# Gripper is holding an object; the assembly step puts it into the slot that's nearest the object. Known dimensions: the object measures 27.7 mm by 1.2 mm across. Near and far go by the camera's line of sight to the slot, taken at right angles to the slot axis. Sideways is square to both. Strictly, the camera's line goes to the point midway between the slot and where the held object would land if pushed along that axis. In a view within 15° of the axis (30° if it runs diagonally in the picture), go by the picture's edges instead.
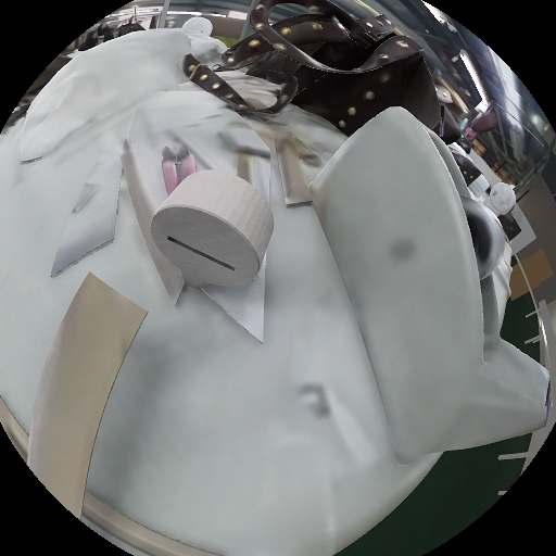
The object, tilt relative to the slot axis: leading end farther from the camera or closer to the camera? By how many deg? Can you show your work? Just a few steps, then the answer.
Leading end at [117, 289]
30 mm back along its center line: [79, 369]
If it were straight, that would be at [80, 372]
The difference has a component of 1.7 px farther from the camera
At about 0.65 px/mm, that's 1.7 / 0.65 = 2.6 mm
Its rear end leans asin(2.6 / 30) = 5° that way, so its leading end points closer to the camera
=> closer, 5°
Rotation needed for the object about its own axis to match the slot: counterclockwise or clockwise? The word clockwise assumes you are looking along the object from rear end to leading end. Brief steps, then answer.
Across its leading end, its midline runs from [90, 272] to [149, 308]
Matched to the slot, that would run from [88, 270] to [150, 309]
So it's rolled about 5° counterclockwise
=> clockwise
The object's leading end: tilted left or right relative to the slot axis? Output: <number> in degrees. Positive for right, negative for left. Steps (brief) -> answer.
Leading end at [117, 289]
30 mm back along its center line: [79, 369]
If it were straight, that would be at [80, 372]
The difference has a component of 3.0 px left
At about 3.04 px/mm, that's 3.0 / 3.04 = 1.0 mm
Its rear end leans asin(1.0 / 30) = 2° that way, so its leading end points right
=> +2
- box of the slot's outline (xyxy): [167, 235, 236, 271]
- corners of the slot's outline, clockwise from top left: [167, 235], [236, 268], [234, 271], [167, 239]
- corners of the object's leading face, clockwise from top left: [89, 271], [149, 308], [150, 309], [90, 272]
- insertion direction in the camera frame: [0.23, -0.82, 0.52]
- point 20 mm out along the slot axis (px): [177, 299]
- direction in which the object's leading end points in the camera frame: [0.31, -0.82, 0.48]
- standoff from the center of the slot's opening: 26.5 mm
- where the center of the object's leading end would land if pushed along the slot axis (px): [154, 230]
